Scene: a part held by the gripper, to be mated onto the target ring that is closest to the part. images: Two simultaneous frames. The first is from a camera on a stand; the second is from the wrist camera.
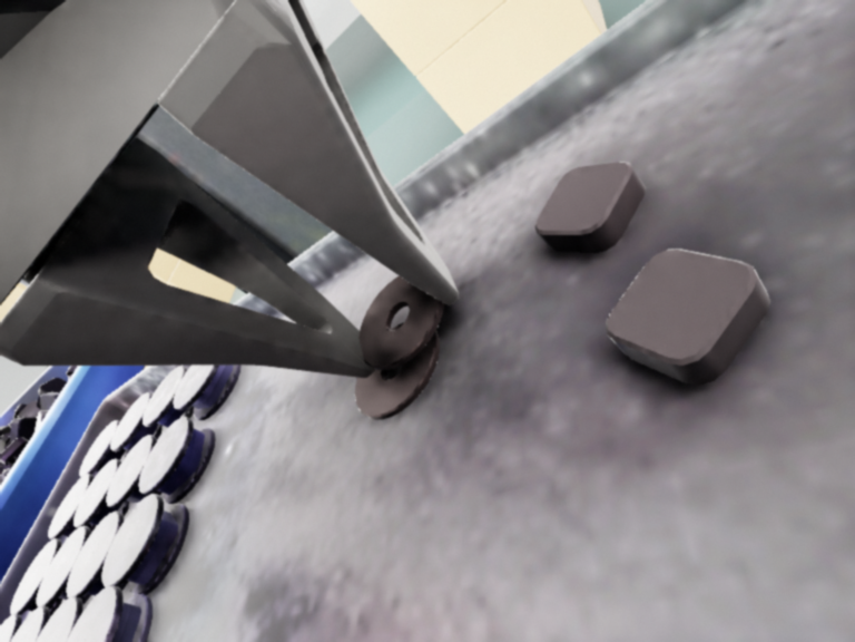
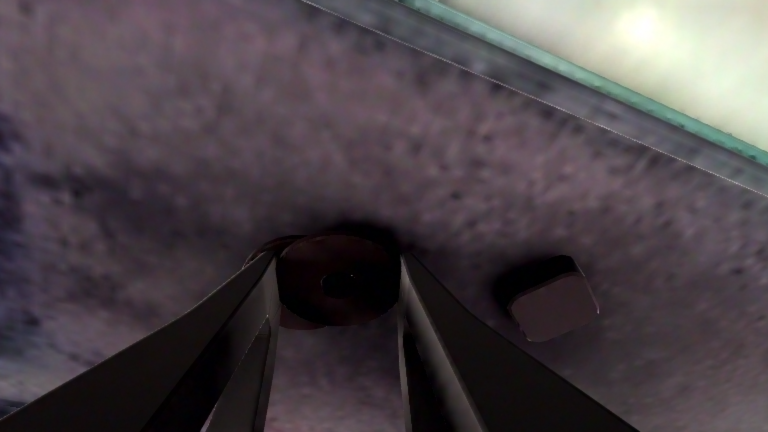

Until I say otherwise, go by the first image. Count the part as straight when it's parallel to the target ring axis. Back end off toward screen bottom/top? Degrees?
Toward screen bottom, 3°
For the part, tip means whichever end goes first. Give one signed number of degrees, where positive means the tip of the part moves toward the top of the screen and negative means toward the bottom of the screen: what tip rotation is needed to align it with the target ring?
-3
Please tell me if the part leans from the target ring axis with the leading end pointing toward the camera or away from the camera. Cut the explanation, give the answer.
Away
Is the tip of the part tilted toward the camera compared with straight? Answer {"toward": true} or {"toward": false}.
{"toward": false}
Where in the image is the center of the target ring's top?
(392,365)
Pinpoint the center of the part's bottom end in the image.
(402,320)
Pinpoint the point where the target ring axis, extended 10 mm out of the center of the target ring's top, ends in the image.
(365,346)
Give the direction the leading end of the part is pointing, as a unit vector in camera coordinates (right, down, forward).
[0.64, 0.47, 0.60]
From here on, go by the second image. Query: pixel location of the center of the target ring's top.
(302,288)
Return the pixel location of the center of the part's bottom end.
(339,278)
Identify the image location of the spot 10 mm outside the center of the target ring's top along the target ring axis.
(298,319)
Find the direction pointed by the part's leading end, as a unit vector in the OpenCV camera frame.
[-0.04, -0.63, 0.78]
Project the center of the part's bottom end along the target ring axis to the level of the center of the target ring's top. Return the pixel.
(340,266)
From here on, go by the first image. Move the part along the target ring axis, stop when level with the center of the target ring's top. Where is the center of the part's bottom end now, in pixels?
(413,328)
